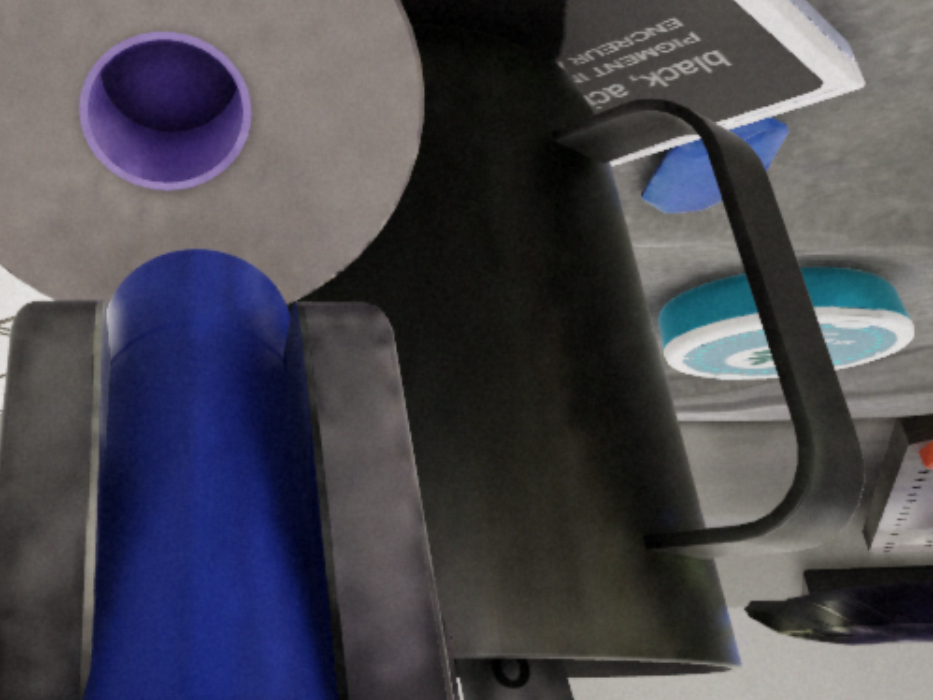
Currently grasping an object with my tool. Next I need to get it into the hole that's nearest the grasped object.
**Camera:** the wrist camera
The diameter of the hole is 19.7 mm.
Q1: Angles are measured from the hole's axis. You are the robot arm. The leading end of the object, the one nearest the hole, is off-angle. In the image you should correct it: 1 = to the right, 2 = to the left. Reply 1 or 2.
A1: 1
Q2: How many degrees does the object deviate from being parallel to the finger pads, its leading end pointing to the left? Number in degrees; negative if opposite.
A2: -2
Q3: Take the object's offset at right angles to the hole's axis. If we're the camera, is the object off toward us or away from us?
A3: away from us
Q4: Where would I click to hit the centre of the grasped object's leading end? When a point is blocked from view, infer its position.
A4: (197, 328)
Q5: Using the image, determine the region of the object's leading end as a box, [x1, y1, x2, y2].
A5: [105, 246, 291, 406]
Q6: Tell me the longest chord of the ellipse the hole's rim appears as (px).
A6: 155 px
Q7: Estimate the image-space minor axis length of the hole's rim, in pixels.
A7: 142 px
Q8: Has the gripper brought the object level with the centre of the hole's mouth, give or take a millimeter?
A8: no
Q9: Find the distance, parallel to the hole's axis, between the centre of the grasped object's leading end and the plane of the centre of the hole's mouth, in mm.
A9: 40.4 mm
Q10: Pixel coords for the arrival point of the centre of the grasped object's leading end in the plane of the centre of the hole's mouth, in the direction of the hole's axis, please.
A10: (203, 138)
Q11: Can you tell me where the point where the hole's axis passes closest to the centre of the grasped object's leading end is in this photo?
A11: (144, 295)
